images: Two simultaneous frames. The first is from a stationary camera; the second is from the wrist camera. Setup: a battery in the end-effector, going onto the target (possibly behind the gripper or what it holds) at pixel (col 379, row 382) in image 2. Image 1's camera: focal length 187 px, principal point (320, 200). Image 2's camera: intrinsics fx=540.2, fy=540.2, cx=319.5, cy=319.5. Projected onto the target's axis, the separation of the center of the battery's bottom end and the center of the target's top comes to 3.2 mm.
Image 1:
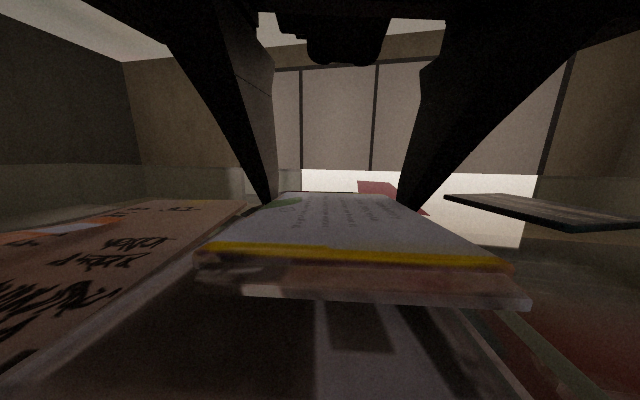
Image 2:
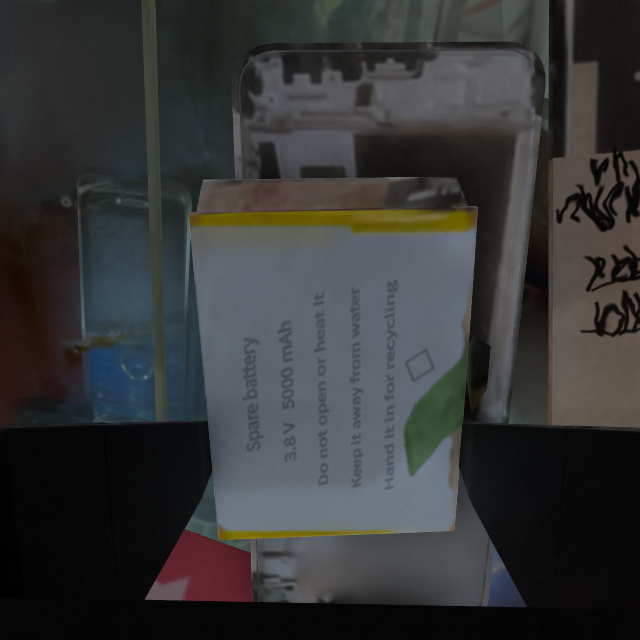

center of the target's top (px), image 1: (310, 223)
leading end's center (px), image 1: (337, 220)
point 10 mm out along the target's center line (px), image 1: (310, 200)
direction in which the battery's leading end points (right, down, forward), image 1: [-0.02, 0.98, 0.19]
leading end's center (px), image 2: (334, 371)
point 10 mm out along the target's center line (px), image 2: (385, 399)
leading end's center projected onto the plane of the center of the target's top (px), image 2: (334, 366)
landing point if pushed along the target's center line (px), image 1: (337, 228)

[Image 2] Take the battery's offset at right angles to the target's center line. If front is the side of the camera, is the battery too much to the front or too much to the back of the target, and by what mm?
Too much to the front, 6.5 mm.

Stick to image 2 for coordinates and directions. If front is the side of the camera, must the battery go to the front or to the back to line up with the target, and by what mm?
To the back, 6.5 mm.

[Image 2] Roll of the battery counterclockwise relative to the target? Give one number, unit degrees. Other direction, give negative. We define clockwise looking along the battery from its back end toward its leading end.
1.1

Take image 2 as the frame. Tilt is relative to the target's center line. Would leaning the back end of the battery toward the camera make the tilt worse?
No

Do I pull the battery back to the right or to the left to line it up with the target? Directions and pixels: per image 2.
right

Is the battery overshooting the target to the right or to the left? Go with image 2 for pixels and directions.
left

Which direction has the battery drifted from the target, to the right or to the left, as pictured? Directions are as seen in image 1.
It has drifted to the right.

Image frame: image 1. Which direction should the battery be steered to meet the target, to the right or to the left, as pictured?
It should be steered to the left.
